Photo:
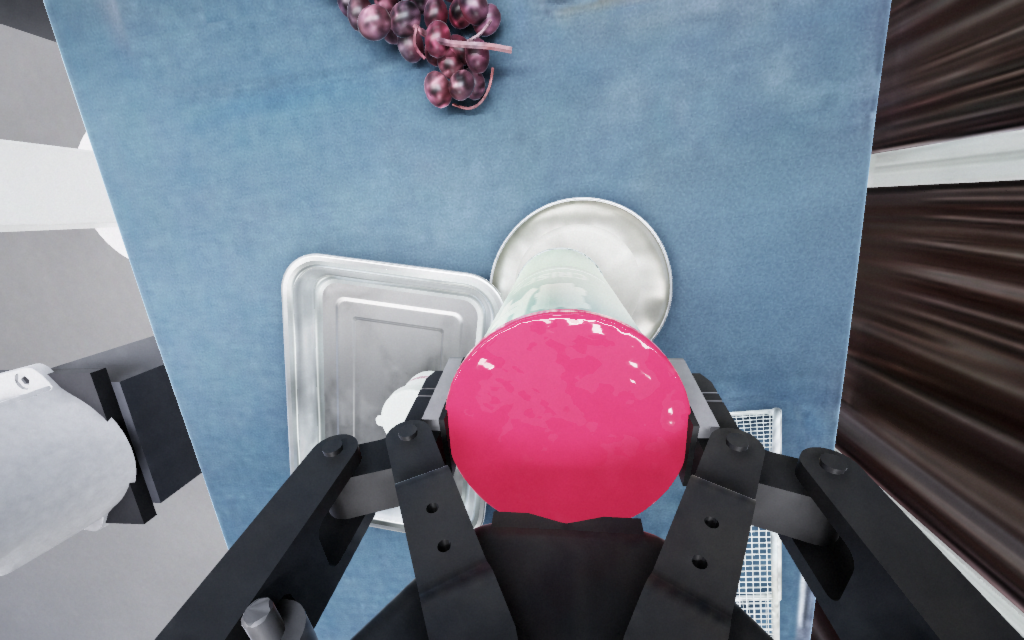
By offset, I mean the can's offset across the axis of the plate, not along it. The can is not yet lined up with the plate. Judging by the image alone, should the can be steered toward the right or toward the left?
Toward the right
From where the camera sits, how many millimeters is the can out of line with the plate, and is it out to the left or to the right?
14.4 mm, to the left
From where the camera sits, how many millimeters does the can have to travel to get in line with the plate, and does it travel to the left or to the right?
14.4 mm, to the right
